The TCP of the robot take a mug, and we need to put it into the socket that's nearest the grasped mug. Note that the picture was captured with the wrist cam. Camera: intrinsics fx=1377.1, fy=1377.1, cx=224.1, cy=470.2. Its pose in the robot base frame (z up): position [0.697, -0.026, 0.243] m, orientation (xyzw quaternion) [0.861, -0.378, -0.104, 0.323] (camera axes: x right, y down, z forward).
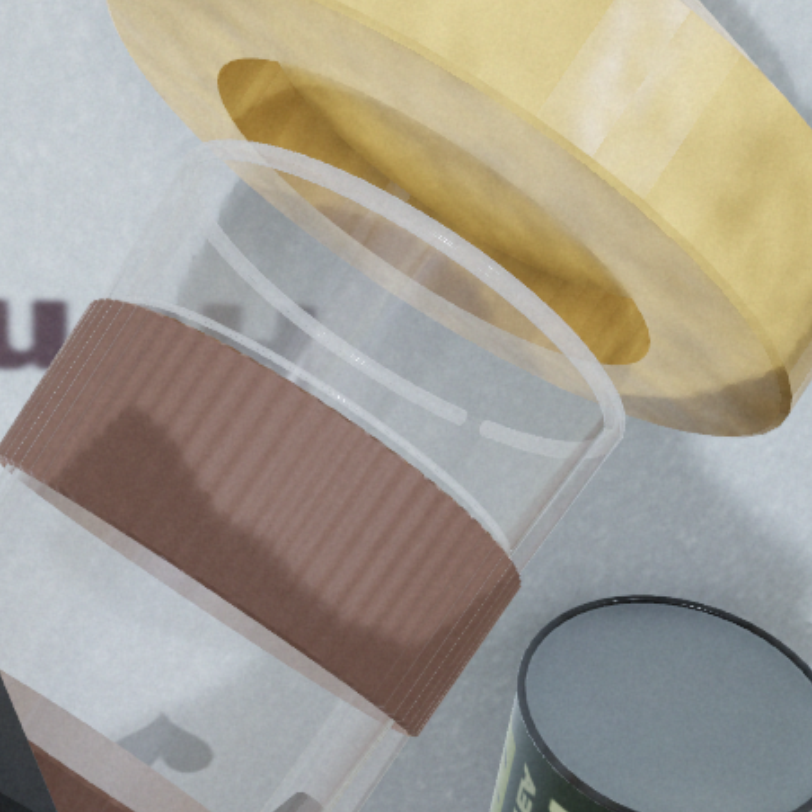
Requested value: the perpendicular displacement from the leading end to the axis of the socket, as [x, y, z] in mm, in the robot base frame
[-2.8, 0.5, -4.7]
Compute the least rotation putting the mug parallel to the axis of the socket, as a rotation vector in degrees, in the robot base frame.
[1, -5, 2]
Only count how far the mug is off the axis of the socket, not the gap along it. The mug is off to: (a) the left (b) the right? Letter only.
b
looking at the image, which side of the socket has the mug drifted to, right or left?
right
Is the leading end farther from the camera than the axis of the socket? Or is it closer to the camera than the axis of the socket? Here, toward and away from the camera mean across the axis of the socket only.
Closer
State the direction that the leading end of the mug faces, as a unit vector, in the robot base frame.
[0.81, -0.04, -0.58]
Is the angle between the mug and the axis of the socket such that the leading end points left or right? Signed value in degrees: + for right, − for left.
0
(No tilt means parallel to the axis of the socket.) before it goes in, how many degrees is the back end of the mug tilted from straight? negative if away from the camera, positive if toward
+5°
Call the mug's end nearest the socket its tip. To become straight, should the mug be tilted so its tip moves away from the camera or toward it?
It should be tilted so its tip moves toward the camera.
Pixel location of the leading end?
(397, 302)
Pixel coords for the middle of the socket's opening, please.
(425, 221)
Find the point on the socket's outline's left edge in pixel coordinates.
(217, 82)
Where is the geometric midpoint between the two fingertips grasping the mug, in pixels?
(103, 711)
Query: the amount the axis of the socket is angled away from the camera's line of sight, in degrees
75°
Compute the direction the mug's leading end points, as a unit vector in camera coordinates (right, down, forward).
[0.55, -0.82, 0.13]
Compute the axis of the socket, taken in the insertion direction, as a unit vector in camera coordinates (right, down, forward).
[0.56, -0.83, 0.03]
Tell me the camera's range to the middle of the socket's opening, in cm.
20.5 cm
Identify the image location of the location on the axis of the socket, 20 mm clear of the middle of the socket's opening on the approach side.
(348, 335)
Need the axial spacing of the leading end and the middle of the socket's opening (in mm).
13.0 mm
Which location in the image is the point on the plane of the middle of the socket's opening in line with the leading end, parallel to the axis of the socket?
(449, 226)
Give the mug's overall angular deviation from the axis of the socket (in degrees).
6°
